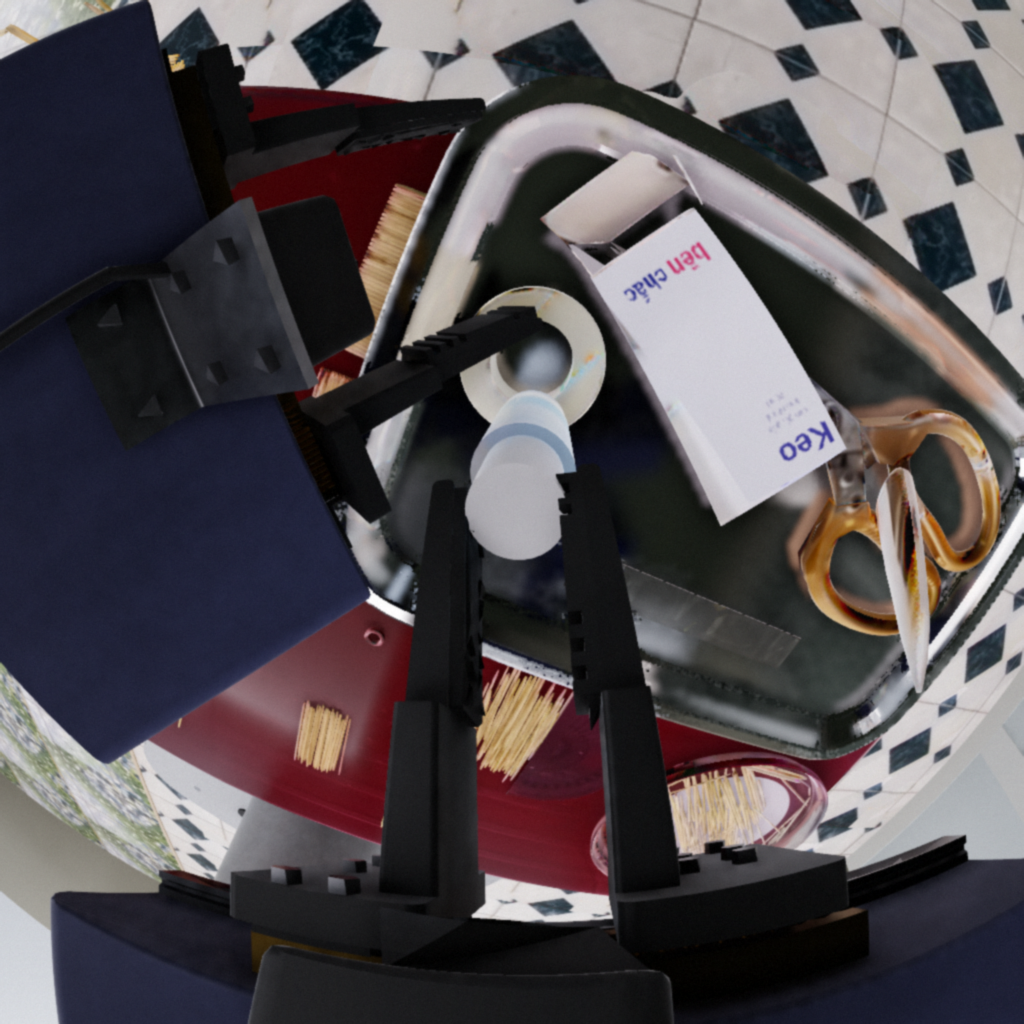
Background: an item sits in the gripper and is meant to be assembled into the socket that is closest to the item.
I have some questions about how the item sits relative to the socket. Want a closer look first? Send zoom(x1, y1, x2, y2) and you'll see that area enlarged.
zoom(400, 250, 700, 550)
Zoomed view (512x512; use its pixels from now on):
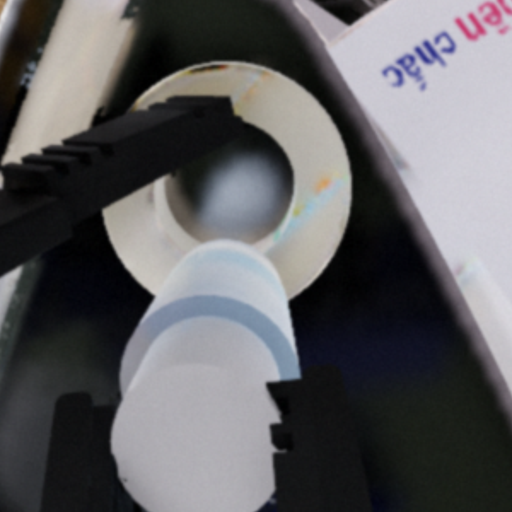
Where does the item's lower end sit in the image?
(226,295)
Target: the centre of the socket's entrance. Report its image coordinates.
(224,192)
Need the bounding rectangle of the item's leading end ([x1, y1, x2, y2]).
[170, 239, 282, 349]
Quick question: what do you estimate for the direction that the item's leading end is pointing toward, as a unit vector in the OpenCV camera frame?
[0.07, -0.33, 0.94]
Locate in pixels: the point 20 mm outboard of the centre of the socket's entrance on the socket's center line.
(218,207)
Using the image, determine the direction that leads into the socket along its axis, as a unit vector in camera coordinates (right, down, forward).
[0.09, -0.40, 0.91]
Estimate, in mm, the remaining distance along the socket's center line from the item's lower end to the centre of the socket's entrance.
Hard to tell when looking along the axis: probably 0 to 13 mm. A look from the side would settle it.
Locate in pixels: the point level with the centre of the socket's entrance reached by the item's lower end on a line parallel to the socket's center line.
(227,290)
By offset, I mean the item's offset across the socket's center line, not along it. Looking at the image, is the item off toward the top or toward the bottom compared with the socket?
It's off toward the bottom of the image.
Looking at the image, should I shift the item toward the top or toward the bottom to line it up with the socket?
Shift it toward the top of the image.
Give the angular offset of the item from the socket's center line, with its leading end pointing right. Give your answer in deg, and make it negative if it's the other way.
-1
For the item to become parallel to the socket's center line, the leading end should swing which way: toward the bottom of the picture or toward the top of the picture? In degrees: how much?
4° up
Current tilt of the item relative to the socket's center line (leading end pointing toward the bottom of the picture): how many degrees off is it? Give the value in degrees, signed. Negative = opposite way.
4
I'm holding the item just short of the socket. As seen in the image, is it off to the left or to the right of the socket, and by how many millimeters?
To the right, 0.8 mm
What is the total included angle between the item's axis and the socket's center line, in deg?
4
